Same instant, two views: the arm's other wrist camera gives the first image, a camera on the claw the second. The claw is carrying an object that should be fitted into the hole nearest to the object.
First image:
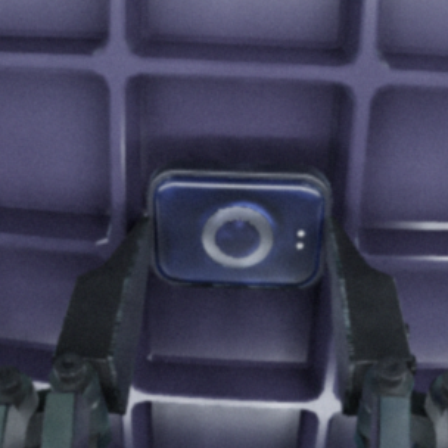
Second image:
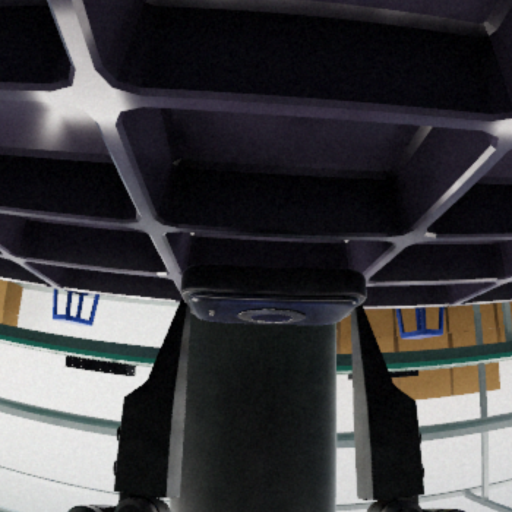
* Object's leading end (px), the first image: [238, 220]
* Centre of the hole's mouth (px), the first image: [235, 169]
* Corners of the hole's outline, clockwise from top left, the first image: [122, 72], [357, 83], [340, 257], [124, 246]
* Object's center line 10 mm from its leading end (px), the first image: [237, 237]
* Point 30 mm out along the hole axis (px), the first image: [232, 211]
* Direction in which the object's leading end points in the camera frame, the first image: [0.03, -0.32, 0.95]
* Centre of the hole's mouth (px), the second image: [274, 264]
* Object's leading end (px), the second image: [272, 283]
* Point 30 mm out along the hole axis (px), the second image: [272, 353]
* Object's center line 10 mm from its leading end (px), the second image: [271, 316]
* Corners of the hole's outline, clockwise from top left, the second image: [160, 230], [401, 241], [353, 284], [181, 277]
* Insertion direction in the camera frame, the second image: [0.01, -0.87, 0.50]
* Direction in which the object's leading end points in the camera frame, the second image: [0.00, -0.84, 0.55]
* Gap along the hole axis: 9.5 mm
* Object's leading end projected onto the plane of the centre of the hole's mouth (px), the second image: [272, 253]
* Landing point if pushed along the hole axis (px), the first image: [239, 207]
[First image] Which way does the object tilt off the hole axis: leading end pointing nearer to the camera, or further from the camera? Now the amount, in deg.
Nearer, 4 degrees
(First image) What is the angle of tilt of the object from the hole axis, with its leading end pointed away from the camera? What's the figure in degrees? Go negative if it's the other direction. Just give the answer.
-4
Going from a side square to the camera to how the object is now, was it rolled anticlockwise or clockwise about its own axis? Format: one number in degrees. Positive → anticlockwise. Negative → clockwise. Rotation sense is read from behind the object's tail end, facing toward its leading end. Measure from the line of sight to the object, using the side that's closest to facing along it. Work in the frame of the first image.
2
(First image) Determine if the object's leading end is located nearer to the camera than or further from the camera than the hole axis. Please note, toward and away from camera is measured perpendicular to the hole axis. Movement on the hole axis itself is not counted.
Further
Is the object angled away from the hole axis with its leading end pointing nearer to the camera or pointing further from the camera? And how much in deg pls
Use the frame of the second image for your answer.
Further, 3 degrees
